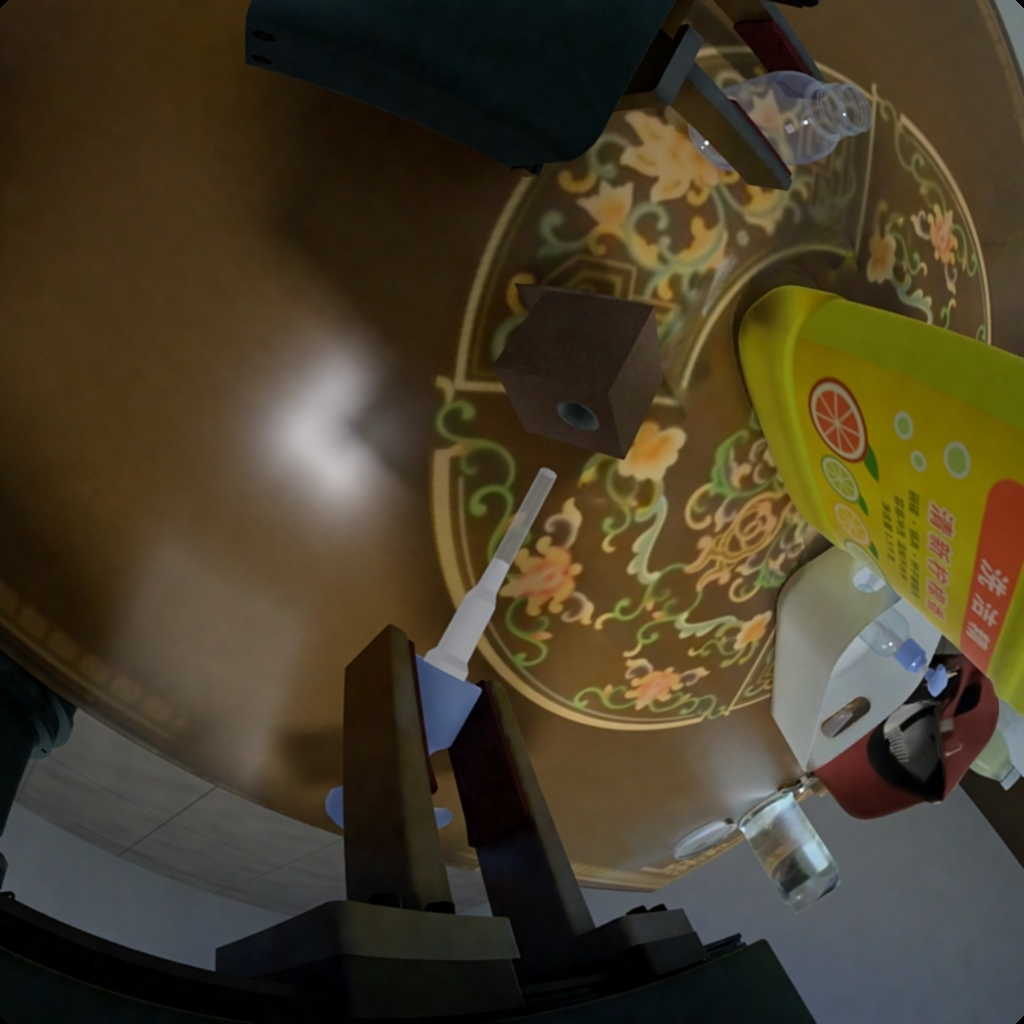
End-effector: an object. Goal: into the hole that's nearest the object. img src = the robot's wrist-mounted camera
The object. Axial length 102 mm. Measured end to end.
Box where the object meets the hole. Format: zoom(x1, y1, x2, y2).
zoom(410, 380, 610, 580)
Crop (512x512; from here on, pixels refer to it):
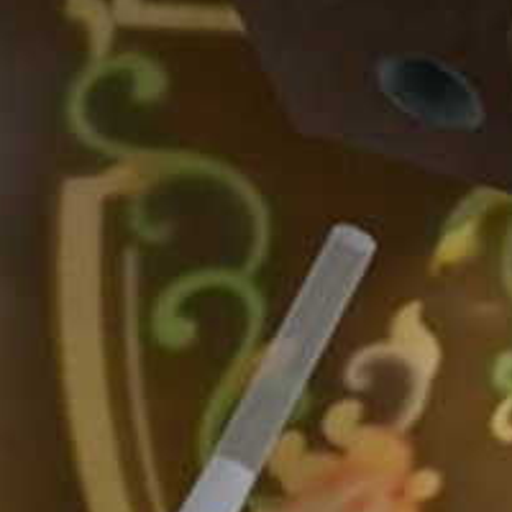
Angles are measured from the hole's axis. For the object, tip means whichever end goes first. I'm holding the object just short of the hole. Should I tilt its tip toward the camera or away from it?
Toward the camera.
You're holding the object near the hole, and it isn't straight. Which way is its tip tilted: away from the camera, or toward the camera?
away
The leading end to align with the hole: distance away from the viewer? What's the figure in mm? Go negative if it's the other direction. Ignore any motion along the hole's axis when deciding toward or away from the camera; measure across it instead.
-9.2
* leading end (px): (354, 238)
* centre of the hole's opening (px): (428, 92)
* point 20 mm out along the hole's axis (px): (338, 253)
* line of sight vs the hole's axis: 60.9 deg
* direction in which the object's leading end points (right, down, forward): [0.45, -0.84, 0.31]
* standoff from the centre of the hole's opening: 14.1 mm
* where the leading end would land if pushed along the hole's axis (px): (413, 131)
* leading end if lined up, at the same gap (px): (365, 203)
